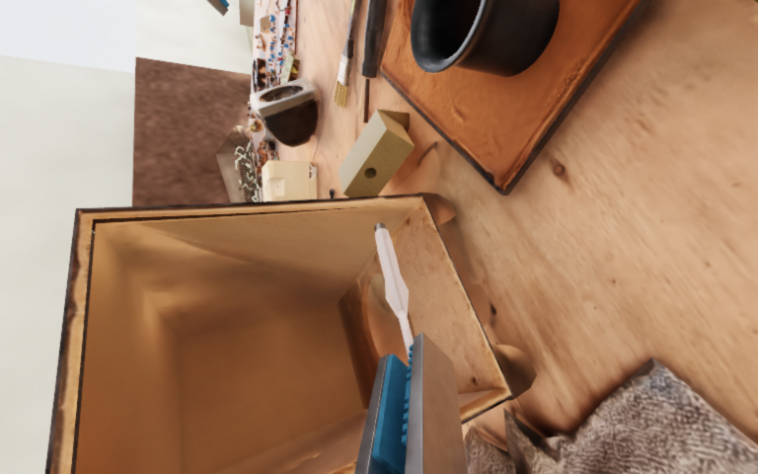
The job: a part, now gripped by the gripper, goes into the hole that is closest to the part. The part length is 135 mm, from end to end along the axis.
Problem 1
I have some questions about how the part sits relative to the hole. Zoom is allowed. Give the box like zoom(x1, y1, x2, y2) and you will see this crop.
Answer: zoom(300, 120, 450, 270)
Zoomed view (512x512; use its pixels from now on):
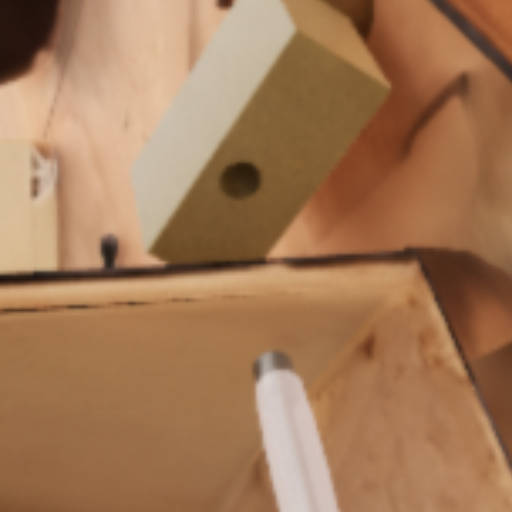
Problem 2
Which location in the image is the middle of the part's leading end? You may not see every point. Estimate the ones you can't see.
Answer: (272, 365)
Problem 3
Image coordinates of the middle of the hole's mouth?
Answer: (240, 180)
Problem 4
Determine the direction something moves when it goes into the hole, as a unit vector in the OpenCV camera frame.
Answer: [-0.19, -0.66, 0.72]
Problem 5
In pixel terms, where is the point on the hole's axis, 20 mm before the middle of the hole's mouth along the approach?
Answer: (253, 221)
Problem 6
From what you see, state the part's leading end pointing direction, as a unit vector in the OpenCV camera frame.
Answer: [-0.16, -0.65, 0.74]
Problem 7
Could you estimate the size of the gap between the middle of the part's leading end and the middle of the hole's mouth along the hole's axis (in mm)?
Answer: 74.0 mm
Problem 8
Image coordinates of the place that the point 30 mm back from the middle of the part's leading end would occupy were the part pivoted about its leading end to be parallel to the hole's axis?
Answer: (302, 465)
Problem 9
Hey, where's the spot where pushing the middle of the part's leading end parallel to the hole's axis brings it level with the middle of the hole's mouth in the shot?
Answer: (219, 187)
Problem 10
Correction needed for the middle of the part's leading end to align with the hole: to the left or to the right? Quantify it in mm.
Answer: Right, 5.8 mm
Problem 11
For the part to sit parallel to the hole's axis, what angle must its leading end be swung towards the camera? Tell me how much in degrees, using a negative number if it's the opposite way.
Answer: 2
